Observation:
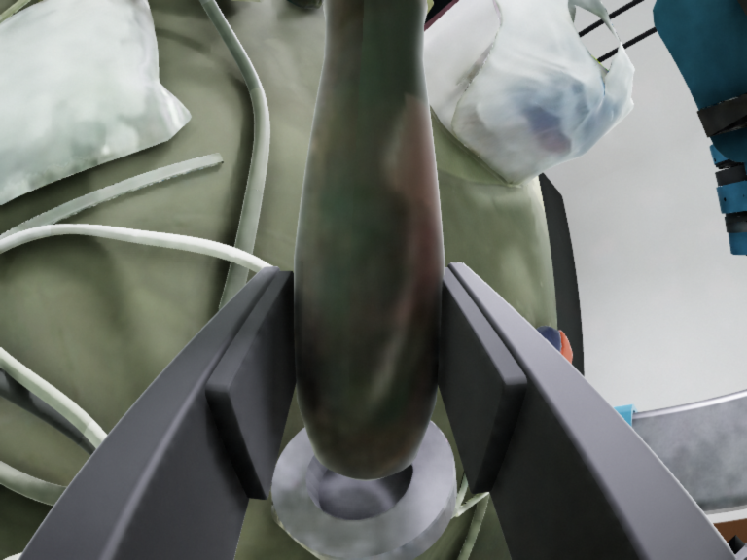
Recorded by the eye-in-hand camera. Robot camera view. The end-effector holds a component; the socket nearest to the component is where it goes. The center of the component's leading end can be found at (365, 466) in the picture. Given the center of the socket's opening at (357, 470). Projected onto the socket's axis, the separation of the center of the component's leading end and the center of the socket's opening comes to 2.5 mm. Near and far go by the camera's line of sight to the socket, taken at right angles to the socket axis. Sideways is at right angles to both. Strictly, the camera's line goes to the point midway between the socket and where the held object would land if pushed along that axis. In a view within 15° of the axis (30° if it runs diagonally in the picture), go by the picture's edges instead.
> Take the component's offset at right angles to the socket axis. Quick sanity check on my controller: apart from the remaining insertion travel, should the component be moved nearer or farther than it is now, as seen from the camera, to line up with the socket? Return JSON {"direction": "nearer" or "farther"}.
{"direction": "farther"}
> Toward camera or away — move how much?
1.3 mm away from the camera.
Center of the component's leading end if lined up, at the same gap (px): (355, 466)
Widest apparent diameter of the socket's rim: 109 px
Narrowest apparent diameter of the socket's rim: 89 px
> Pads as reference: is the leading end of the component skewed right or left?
Left
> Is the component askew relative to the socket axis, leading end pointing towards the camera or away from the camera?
Towards
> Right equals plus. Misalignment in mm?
2.2 mm
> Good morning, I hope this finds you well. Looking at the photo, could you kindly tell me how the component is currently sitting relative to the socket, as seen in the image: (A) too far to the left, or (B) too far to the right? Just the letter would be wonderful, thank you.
B
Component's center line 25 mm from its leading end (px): (366, 382)
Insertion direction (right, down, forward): [0.21, 0.87, 0.45]
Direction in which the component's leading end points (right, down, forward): [-0.03, 0.99, 0.14]
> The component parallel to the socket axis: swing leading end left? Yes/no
No
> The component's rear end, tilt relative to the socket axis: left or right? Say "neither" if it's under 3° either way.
Right
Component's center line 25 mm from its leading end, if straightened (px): (337, 406)
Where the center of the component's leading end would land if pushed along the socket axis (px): (367, 470)
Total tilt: 24°
